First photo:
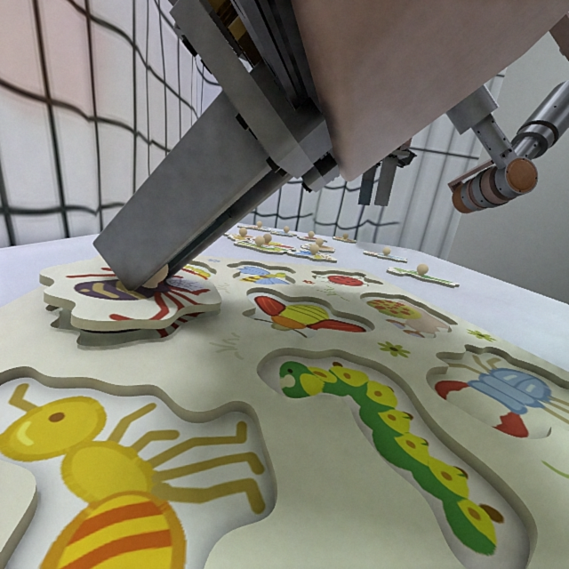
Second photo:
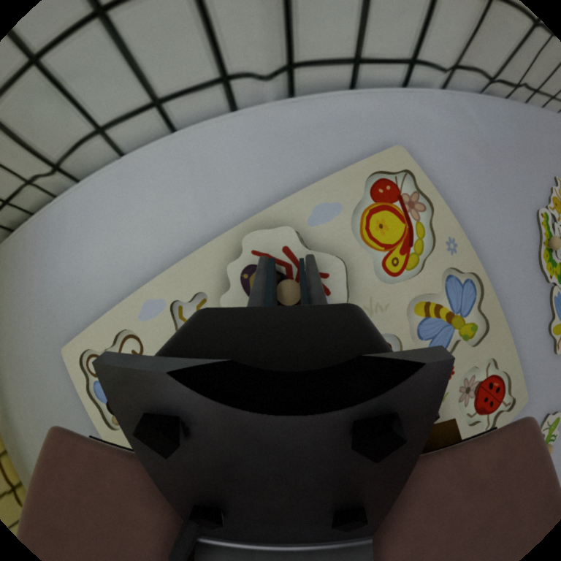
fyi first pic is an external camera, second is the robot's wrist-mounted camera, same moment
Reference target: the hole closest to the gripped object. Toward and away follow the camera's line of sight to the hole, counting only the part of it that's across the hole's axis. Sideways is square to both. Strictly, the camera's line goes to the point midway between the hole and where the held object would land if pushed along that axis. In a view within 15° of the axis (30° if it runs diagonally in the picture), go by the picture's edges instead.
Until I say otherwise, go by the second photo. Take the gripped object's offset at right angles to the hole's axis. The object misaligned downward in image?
Yes
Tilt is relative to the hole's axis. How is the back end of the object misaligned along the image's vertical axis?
Tilted down
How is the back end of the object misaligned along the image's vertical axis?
Tilted down
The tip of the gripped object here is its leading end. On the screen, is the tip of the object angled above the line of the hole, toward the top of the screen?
Yes
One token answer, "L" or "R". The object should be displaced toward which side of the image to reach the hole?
R
